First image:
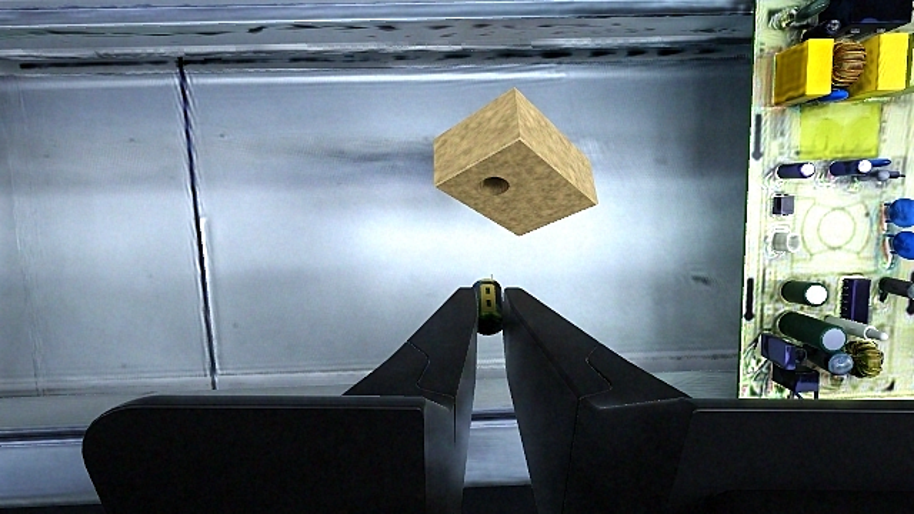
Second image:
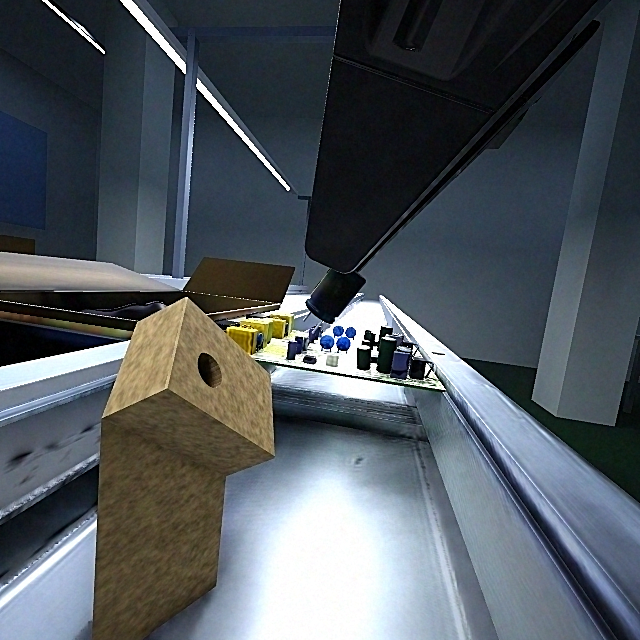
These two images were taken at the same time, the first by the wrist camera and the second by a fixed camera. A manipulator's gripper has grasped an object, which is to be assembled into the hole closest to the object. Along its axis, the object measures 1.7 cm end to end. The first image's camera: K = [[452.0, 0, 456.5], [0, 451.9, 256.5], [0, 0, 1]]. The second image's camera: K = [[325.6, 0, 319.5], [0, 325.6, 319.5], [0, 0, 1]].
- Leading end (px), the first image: (485, 279)
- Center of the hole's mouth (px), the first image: (493, 186)
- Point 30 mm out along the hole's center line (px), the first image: (499, 276)
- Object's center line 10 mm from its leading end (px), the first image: (487, 304)
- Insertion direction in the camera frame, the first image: [-0.03, -0.90, 0.44]
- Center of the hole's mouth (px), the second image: (210, 370)
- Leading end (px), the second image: (307, 327)
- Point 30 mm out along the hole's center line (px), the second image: (307, 325)
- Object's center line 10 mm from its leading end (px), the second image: (333, 294)
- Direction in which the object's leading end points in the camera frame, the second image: [-0.61, 0.76, 0.23]
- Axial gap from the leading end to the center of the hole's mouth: 30.8 mm
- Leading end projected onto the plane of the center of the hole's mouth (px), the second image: (202, 375)
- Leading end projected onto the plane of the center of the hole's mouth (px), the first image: (480, 187)
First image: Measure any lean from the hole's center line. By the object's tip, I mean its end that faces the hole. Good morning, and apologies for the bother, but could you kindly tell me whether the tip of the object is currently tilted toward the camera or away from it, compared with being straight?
Away
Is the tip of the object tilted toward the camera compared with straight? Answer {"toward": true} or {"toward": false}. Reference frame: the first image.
{"toward": false}
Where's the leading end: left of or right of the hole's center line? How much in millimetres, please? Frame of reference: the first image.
4.0 mm left
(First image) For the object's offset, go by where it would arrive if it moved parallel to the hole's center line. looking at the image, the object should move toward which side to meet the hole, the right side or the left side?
the right side
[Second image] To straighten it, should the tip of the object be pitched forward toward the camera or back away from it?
The tip should be pitched forward toward the camera.
